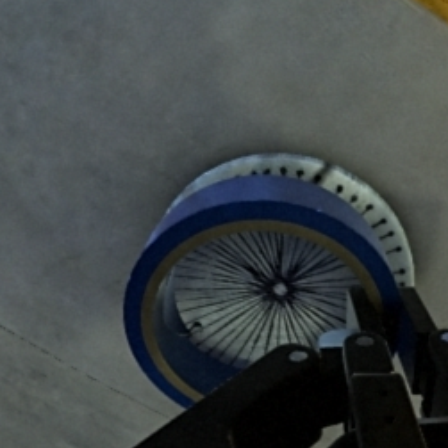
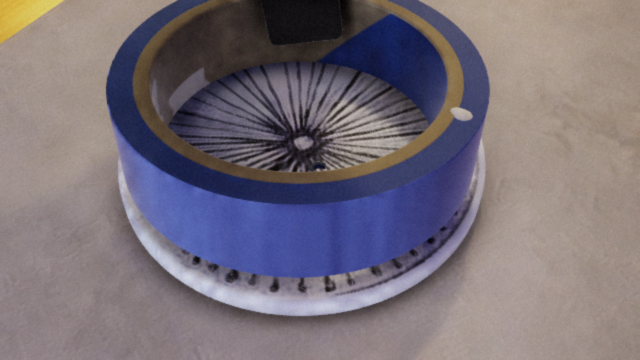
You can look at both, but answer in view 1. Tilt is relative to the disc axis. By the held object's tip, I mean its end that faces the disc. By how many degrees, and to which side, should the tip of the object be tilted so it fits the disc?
6° to the right
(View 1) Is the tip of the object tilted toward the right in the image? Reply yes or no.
no
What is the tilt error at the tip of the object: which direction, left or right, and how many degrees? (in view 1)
Left, 6°
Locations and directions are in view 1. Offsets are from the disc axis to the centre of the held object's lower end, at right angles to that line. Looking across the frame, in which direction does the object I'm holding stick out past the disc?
To the left.
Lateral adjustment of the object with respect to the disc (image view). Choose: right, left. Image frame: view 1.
Right
